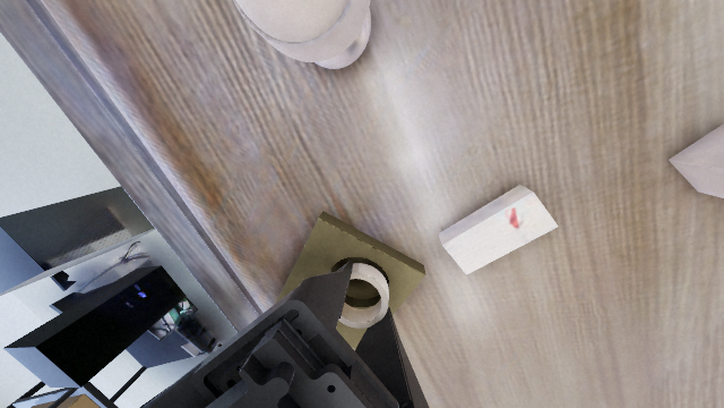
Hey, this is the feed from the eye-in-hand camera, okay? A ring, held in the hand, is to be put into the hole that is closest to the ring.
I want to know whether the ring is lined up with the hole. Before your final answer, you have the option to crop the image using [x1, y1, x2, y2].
[290, 230, 420, 360]
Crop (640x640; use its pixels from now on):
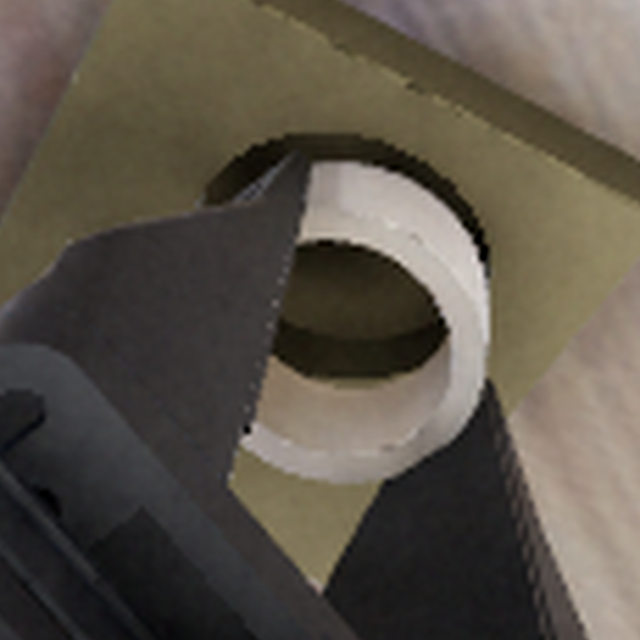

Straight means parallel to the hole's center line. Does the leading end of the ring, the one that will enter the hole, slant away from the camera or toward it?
away

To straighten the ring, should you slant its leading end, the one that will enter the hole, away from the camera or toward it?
toward

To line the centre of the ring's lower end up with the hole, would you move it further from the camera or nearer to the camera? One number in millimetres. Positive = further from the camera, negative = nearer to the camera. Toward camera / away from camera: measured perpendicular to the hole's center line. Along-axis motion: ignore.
-1.4

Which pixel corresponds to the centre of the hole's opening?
[337, 261]

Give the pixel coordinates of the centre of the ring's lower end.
[347, 290]

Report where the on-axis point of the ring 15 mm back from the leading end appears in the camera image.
[333, 350]

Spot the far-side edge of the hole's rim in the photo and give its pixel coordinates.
[314, 375]

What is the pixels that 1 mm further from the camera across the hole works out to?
5.2

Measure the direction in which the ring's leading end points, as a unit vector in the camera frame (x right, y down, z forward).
[0.12, -0.19, 0.98]

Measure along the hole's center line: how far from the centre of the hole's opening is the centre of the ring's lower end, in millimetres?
4.1 mm

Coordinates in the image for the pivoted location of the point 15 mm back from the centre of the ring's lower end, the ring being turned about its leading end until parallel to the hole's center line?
[332, 365]

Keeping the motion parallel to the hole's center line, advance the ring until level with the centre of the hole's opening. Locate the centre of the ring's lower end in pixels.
[350, 272]
